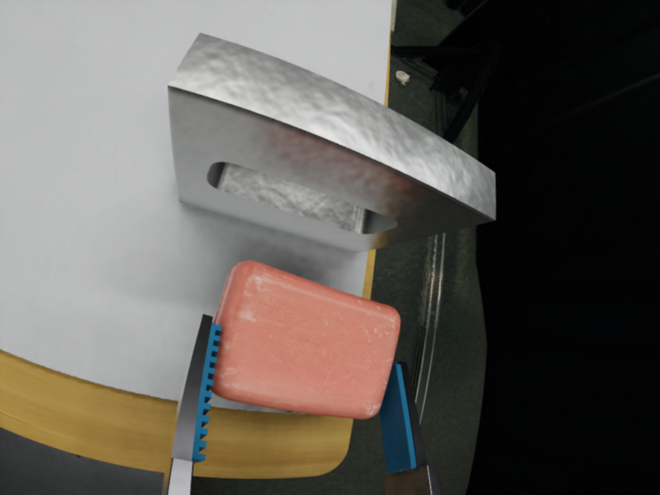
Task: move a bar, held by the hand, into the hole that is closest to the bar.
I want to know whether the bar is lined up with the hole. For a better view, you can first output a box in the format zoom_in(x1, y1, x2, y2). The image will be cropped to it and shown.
zoom_in(200, 80, 580, 460)
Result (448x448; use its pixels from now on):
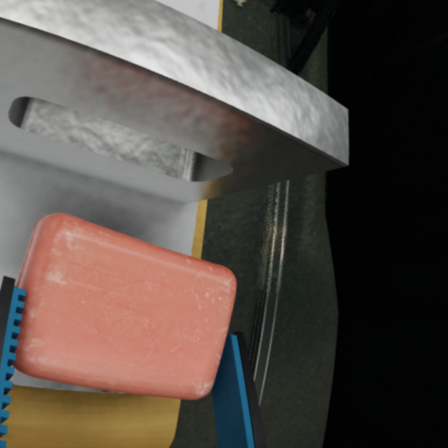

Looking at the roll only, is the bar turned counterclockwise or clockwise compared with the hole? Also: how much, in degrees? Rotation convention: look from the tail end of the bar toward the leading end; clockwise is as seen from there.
2 degrees clockwise

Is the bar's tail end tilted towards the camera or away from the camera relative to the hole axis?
Towards

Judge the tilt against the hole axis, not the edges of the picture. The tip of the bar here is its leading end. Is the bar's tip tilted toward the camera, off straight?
No.

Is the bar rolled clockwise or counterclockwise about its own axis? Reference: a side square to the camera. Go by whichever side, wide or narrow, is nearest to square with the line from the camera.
Clockwise

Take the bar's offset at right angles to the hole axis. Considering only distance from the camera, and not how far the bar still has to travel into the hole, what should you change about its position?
Move it closer to the camera

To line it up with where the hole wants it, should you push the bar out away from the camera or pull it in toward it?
Pull in

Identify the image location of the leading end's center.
[144, 242]

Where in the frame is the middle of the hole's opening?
[121, 145]

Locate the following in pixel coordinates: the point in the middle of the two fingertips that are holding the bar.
[129, 324]

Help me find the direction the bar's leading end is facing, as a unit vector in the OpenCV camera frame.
[0.24, -0.93, 0.29]

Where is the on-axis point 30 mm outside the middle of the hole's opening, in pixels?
[103, 228]

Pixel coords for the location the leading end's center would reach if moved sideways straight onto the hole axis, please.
[103, 230]

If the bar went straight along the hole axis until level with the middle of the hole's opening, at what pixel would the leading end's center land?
[159, 164]
